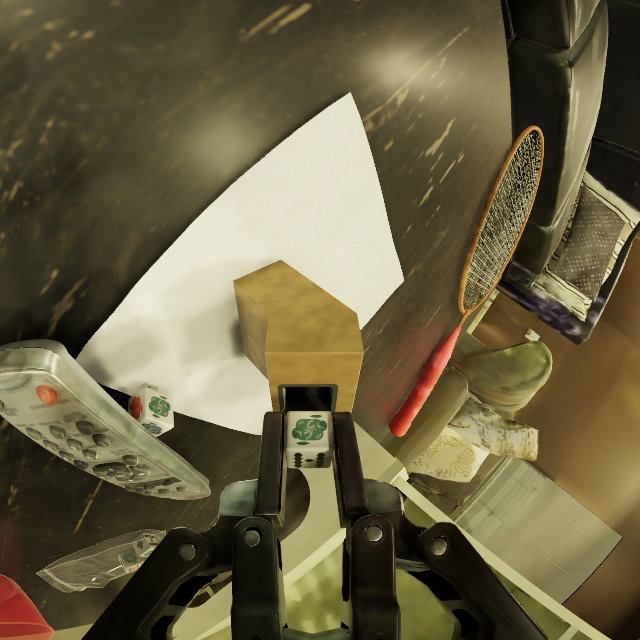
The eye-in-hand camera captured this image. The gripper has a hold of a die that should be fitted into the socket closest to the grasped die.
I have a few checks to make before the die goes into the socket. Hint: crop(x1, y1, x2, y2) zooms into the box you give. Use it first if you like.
crop(240, 340, 390, 490)
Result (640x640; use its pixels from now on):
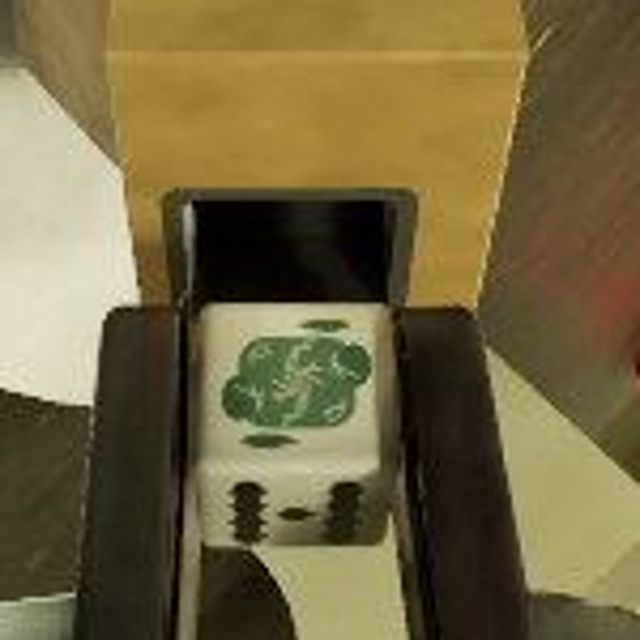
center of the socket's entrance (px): (289, 260)
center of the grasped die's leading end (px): (294, 347)
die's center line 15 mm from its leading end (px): (298, 502)
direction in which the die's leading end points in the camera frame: [-0.04, -0.66, 0.75]
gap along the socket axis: 0.0130 m
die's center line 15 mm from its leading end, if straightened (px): (297, 504)
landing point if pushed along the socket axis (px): (291, 225)
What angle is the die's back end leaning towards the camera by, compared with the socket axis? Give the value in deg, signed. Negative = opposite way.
2
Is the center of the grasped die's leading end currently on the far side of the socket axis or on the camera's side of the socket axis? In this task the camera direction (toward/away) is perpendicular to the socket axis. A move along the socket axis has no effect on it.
camera's side
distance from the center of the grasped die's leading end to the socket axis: 0.0060 m
